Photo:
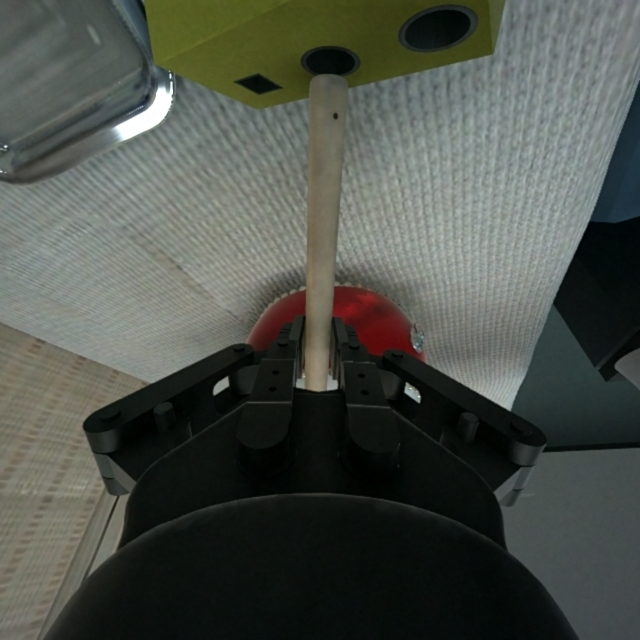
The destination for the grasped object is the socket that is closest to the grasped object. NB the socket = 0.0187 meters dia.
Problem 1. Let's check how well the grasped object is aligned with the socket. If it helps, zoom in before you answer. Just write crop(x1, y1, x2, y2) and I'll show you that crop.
crop(160, 20, 400, 260)
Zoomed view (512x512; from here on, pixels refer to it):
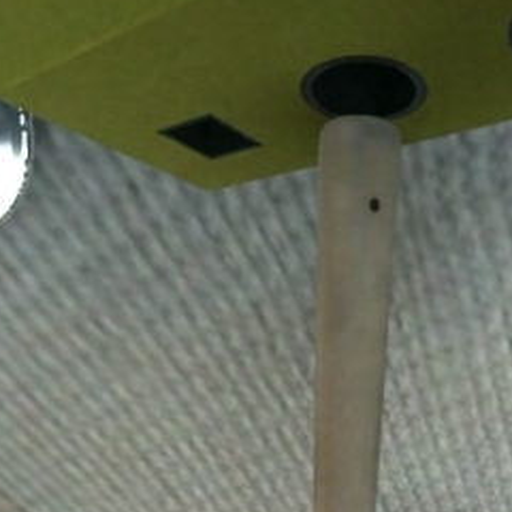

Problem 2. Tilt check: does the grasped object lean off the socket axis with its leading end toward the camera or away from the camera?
toward

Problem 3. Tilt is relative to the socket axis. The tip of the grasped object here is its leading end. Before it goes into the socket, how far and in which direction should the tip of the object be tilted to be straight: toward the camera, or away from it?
6° away from the camera

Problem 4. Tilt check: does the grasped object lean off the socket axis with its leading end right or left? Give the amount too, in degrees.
right, 1 deg

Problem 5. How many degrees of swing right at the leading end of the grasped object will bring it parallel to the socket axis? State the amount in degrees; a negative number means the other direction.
-1

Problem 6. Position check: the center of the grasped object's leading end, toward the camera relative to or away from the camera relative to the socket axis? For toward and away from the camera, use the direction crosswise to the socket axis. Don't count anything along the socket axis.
away
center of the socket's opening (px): (363, 92)
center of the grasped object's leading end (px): (361, 125)
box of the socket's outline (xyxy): [310, 62, 416, 118]
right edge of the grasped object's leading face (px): (401, 126)
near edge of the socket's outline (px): (365, 61)
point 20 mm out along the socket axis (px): (358, 228)
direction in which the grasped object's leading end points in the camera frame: [0.04, -0.88, -0.48]
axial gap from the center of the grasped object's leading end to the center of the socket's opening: 2.9 mm
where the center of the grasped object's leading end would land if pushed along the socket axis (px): (361, 104)
